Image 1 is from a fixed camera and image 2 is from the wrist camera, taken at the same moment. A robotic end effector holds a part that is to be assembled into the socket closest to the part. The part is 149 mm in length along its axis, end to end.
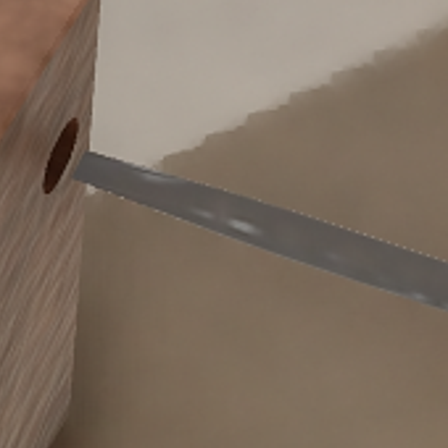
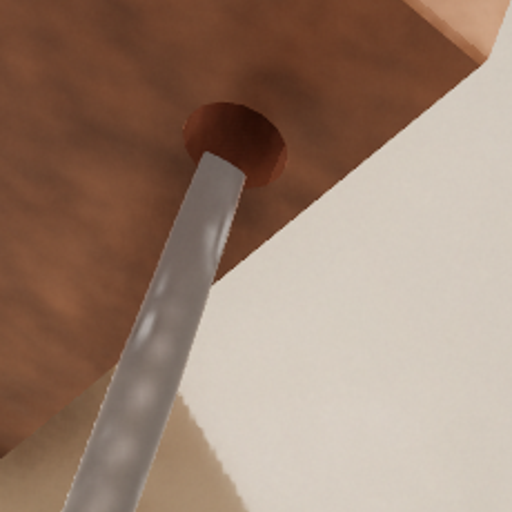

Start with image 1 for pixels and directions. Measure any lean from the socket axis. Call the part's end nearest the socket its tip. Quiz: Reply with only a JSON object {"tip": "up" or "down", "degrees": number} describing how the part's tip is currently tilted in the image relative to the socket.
{"tip": "down", "degrees": 3}

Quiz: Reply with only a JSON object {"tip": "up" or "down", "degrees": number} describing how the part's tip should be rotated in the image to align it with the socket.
{"tip": "up", "degrees": 3}

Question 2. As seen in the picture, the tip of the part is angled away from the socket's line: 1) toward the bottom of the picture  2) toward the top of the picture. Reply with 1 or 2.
1
